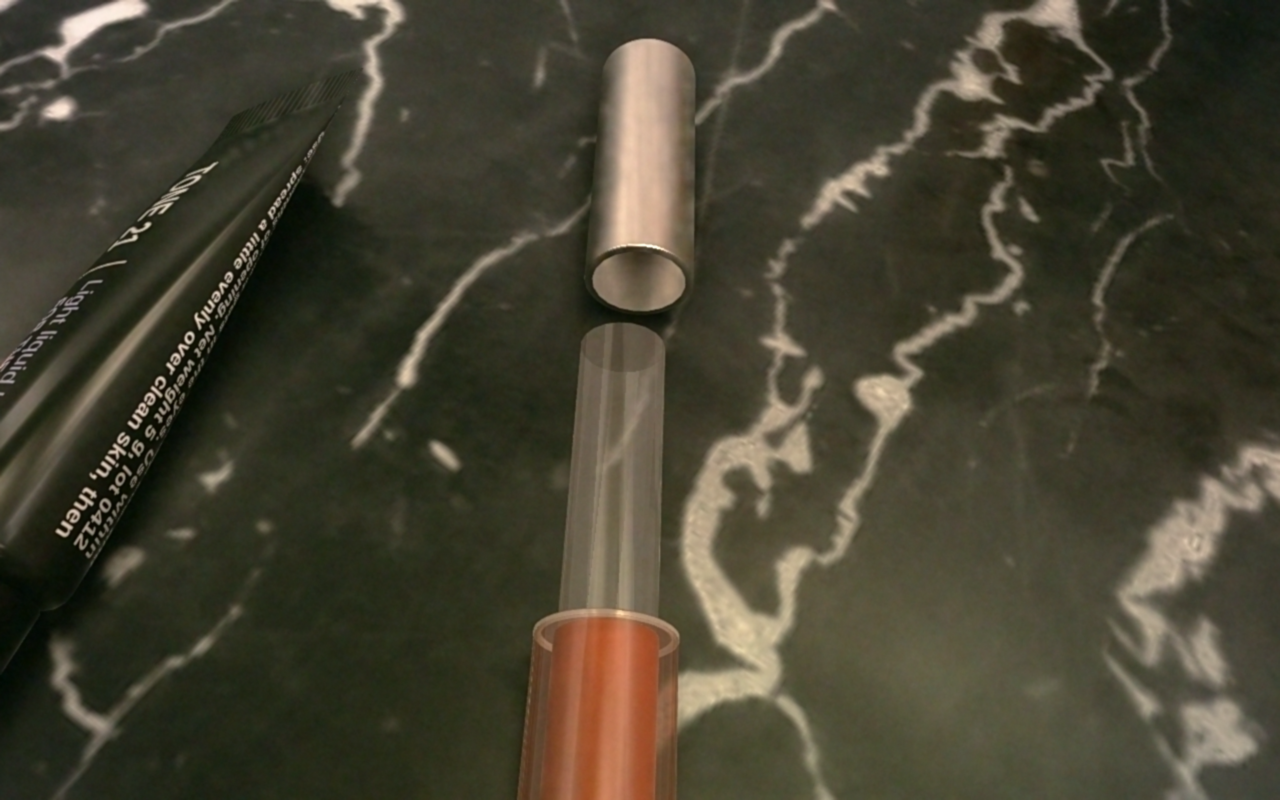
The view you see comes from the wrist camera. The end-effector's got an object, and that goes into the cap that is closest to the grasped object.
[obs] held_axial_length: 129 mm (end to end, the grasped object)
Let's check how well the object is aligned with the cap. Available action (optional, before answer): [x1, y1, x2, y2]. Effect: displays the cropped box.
[370, 260, 860, 750]
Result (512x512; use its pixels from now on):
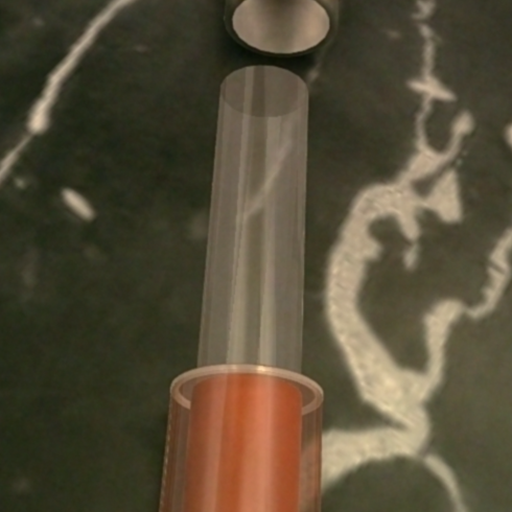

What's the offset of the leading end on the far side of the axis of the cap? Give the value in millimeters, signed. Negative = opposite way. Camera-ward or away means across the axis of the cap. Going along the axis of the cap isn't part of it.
+2

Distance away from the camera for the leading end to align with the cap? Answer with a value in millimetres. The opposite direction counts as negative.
-2

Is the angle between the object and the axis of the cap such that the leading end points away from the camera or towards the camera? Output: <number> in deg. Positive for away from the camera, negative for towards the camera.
+1
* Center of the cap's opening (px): (281, 23)
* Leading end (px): (264, 92)
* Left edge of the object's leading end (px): (220, 89)
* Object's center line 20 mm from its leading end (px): (255, 241)
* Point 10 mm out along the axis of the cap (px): (277, 90)
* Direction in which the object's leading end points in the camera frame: [0.04, -0.84, 0.54]
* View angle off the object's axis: 54°
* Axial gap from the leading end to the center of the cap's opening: 9 mm
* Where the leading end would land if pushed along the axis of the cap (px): (267, 32)
